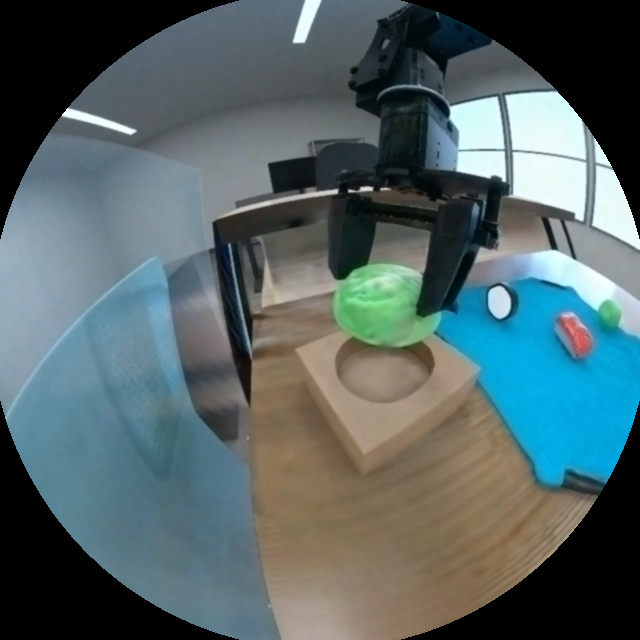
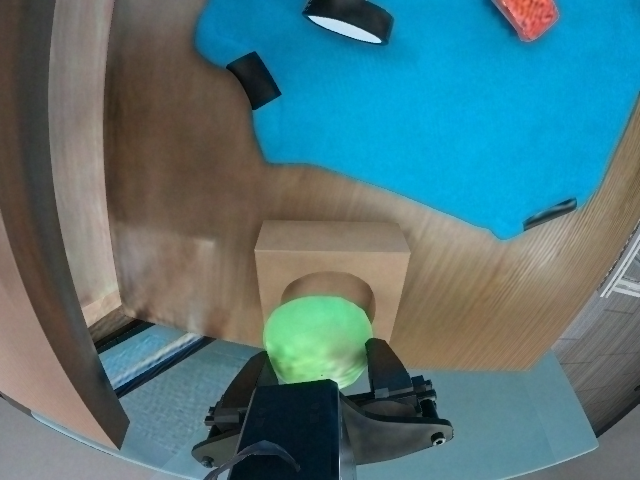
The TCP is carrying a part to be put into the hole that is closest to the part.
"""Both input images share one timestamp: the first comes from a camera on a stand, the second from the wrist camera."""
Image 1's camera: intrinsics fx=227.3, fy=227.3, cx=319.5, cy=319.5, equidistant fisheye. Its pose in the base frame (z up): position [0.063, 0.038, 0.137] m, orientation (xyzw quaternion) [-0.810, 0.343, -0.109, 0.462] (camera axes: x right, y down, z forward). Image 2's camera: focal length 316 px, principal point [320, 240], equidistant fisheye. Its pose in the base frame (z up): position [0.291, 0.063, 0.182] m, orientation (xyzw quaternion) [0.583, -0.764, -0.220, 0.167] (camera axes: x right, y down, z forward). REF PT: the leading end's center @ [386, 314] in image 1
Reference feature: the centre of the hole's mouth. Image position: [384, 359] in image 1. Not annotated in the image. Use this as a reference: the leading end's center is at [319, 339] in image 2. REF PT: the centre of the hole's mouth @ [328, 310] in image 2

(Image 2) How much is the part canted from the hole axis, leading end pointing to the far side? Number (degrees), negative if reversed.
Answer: 6

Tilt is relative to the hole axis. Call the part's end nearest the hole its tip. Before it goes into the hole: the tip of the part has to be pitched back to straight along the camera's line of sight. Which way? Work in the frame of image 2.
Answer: Toward the lens

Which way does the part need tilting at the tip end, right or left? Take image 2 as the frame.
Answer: Right

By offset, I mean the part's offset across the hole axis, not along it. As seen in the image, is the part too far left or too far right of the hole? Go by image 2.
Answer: Too far left

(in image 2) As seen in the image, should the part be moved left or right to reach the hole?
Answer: Right

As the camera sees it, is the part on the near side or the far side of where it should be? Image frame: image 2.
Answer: the near side

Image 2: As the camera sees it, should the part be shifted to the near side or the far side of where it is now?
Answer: the far side
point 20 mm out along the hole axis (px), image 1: [385, 334]
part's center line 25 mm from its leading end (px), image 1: [391, 273]
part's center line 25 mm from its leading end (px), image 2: [320, 372]
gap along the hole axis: 28.8 mm
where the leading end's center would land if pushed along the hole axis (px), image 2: [319, 304]
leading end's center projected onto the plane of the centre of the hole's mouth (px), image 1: [385, 350]
